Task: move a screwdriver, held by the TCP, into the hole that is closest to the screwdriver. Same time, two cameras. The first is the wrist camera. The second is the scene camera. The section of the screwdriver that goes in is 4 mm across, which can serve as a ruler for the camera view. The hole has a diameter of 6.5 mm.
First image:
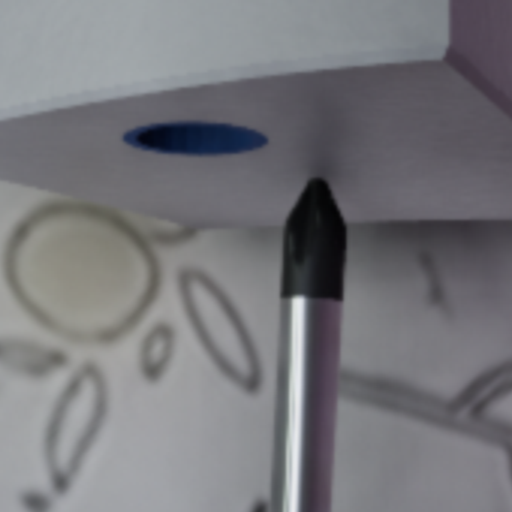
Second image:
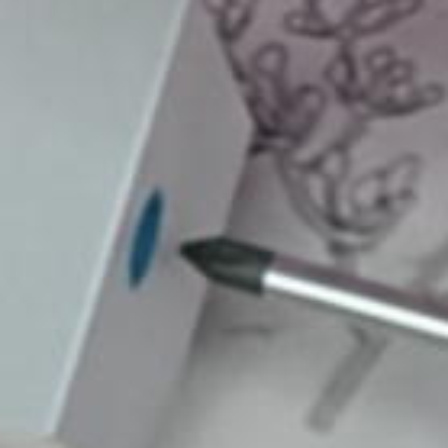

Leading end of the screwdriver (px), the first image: (317, 179)
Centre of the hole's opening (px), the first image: (195, 139)
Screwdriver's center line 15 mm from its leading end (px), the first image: (305, 413)
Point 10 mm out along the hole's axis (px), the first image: (189, 314)
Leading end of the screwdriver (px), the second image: (180, 247)
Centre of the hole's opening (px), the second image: (146, 238)
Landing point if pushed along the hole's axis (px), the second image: (177, 246)
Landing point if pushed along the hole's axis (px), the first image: (317, 175)
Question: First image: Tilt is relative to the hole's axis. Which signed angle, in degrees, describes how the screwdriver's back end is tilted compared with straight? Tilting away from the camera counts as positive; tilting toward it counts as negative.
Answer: +2°
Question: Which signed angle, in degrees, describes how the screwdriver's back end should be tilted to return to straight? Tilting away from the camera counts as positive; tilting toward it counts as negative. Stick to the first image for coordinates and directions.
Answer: -2°
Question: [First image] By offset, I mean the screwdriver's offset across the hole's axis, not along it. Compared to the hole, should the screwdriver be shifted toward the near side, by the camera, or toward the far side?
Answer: Toward the near side, 8.8 mm.
